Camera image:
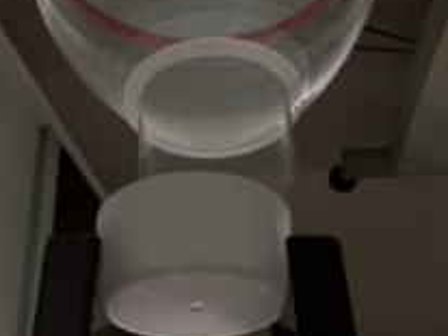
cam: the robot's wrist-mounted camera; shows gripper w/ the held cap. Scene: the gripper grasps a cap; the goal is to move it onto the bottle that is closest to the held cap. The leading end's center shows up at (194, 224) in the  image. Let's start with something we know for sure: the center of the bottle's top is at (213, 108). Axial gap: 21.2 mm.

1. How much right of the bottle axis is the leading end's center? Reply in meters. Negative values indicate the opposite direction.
-0.0036

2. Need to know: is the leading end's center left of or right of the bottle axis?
Left

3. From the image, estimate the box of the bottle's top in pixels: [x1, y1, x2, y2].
[122, 43, 304, 160]

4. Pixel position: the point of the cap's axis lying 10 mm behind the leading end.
(195, 288)

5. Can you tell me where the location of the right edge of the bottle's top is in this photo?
(304, 104)

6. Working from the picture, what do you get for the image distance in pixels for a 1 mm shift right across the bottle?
6.3

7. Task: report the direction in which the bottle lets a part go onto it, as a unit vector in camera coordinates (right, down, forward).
[-0.05, -0.86, 0.51]

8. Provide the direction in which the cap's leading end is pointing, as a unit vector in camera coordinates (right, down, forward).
[-0.04, -0.87, 0.50]

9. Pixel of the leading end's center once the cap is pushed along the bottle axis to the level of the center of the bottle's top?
(190, 107)
